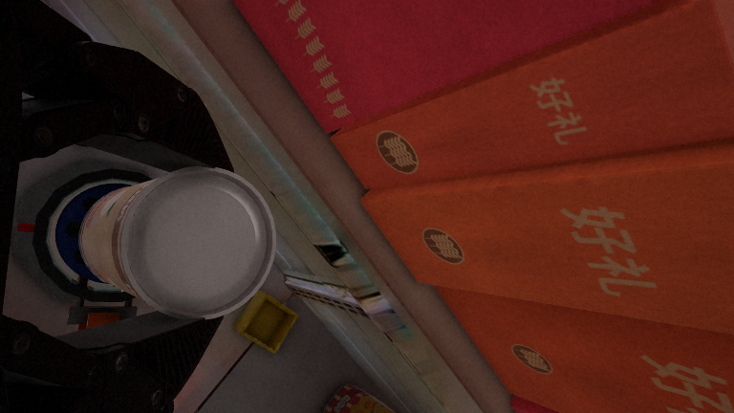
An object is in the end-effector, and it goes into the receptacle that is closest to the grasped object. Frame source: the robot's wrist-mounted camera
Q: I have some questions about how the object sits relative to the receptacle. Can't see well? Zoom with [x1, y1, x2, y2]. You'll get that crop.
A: [0, 60, 330, 390]
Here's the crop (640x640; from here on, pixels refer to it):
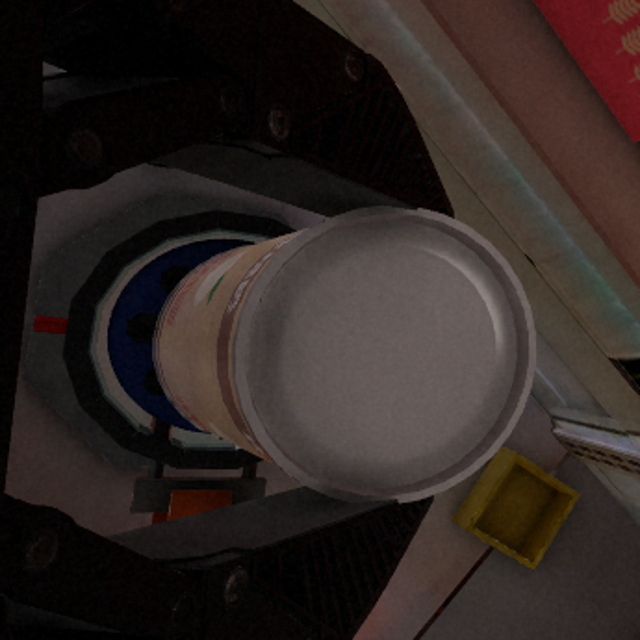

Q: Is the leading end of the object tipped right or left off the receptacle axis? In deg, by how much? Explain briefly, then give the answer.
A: Leading end at (273, 343)
50 mm back along its center line: (322, 347)
If it were straight, that would be at (292, 347)
The difference has a component of 29.8 px right
At about 4.32 px/mm, that's 29.8 / 4.32 = 6.9 mm
Its rear end leans asin(6.9 / 50) = 8° that way, so its leading end points left
=> left, 8°
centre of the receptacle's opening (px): (226, 339)
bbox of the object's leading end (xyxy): [152, 244, 375, 445]
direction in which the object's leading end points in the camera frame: [-0.66, 0.04, 0.75]

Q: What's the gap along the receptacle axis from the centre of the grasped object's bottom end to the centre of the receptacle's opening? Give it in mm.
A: Hard to tell from nearly end-on: about 0 to 26 mm. A look from the side would settle it.
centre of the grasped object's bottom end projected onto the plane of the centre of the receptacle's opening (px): (271, 343)
